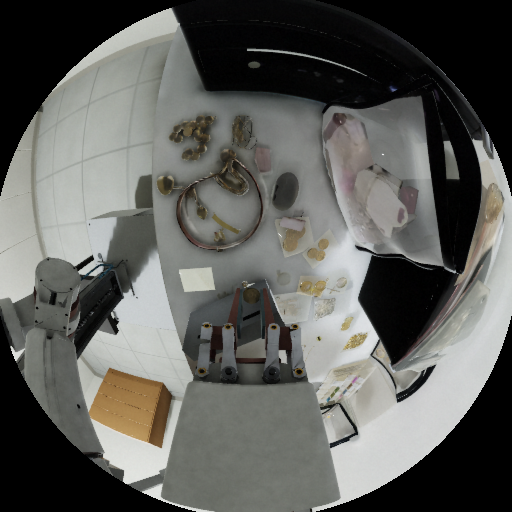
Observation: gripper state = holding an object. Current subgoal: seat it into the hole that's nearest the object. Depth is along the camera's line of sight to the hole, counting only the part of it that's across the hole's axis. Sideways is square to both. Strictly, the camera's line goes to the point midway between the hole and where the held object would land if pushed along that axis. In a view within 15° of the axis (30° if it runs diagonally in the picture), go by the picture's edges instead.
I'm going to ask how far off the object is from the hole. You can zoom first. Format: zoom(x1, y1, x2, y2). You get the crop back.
zoom(230, 250, 330, 350)
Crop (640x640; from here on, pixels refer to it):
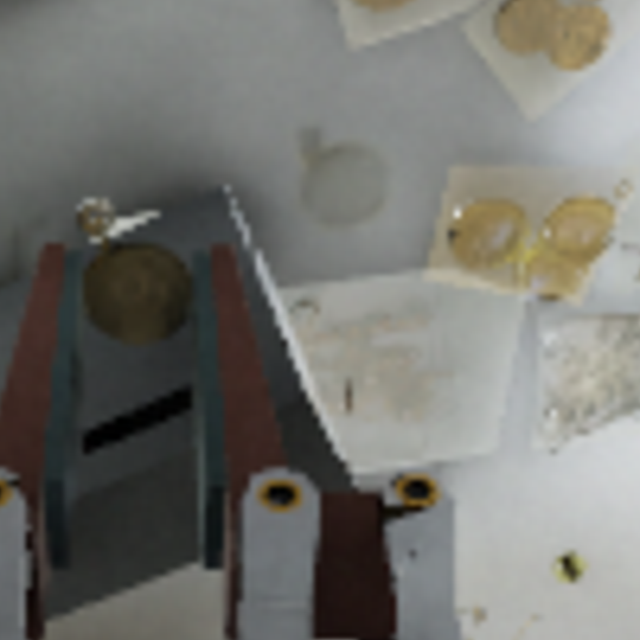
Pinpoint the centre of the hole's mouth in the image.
(142,418)
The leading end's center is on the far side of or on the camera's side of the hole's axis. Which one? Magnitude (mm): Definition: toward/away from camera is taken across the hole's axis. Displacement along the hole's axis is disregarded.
Far side, 1.6 mm
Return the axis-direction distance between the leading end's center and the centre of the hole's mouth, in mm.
12.3 mm
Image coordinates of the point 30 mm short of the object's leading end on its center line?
(91,209)
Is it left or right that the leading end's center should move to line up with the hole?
Left
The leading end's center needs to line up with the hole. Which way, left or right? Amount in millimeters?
Left, 11.0 mm
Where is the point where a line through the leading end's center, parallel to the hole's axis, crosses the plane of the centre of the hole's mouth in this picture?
(188,384)
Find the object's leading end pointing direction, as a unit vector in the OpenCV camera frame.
[0.42, 0.87, 0.26]
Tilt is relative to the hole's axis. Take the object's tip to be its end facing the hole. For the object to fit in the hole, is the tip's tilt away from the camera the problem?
No
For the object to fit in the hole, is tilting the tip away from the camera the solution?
Yes
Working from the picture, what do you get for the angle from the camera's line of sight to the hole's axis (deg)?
52°
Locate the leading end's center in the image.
(162,340)
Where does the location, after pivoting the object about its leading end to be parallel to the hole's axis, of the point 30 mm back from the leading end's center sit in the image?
(90,220)
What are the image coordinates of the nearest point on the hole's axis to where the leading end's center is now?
(114,375)
